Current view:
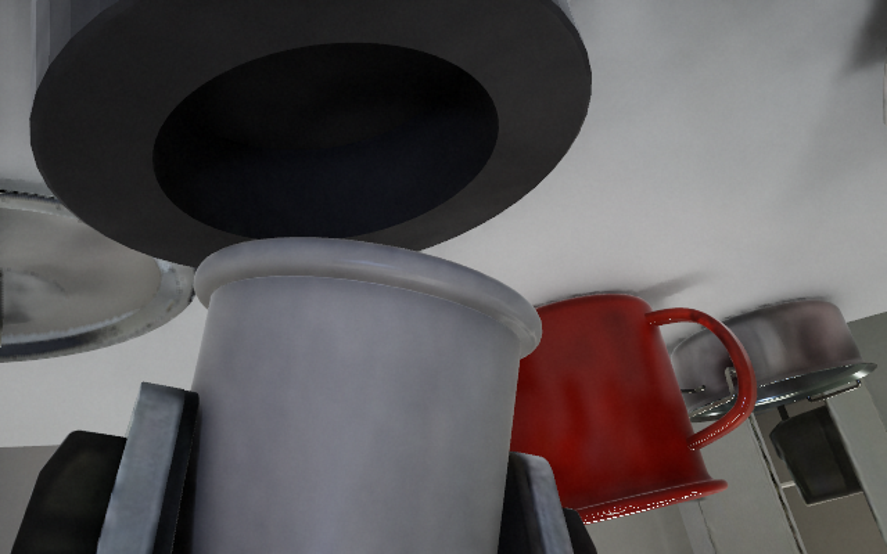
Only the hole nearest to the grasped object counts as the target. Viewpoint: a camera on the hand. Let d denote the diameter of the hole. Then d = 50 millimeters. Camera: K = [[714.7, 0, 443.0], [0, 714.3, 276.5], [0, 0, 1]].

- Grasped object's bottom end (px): (373, 300)
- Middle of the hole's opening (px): (334, 162)
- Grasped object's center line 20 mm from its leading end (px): (348, 446)
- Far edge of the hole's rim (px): (349, 237)
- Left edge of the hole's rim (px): (161, 189)
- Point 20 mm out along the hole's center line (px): (356, 284)
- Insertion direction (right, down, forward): [-0.21, -0.90, 0.38]
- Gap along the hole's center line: 22.3 mm
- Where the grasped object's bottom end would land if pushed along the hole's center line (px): (347, 164)
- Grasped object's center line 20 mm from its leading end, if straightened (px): (399, 443)
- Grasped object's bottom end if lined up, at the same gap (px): (358, 299)

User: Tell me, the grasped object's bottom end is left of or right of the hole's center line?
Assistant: Right

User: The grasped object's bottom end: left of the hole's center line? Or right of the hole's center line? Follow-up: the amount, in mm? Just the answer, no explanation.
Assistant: 1.9 mm right

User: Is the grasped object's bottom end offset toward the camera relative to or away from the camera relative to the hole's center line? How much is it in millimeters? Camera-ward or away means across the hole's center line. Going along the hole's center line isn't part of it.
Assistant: 1.1 mm away

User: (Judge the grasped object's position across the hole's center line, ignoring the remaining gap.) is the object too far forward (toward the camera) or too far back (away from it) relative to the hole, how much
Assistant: too far back, 1.1 mm

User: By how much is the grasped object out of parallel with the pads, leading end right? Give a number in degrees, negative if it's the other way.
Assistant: 0.1

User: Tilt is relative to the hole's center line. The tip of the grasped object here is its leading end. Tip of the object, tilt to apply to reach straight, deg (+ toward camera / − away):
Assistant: -3.5°

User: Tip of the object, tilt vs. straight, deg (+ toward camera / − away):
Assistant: 3.5°

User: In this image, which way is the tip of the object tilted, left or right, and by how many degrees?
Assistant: Right, 19.0 degrees

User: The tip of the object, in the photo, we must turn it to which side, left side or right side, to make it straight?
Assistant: left
